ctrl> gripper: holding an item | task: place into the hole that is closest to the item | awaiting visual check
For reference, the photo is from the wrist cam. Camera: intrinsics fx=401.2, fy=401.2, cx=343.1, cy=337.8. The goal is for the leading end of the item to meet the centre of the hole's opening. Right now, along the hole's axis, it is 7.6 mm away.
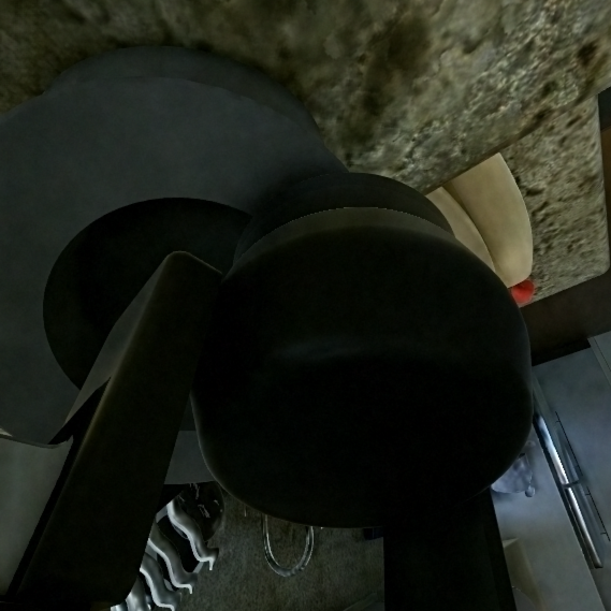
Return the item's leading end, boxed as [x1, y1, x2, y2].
[232, 171, 459, 364]

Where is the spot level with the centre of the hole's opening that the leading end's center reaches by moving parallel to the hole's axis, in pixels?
[338, 273]

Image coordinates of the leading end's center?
[347, 285]

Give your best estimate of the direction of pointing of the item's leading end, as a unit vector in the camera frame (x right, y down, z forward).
[-0.06, -0.66, 0.75]

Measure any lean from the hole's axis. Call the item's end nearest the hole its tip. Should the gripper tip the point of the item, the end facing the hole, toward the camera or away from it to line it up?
Away from it

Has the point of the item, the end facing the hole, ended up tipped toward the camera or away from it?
Toward the camera

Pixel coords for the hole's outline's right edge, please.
[319, 297]

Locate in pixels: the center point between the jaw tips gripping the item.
[325, 370]

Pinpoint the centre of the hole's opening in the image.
[196, 331]

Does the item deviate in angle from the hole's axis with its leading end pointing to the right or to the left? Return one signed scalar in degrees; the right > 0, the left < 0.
13.8

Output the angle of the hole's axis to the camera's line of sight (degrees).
27.6°

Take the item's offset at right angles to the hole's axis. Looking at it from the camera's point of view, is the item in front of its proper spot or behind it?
front

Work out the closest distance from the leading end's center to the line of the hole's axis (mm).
34.3 mm
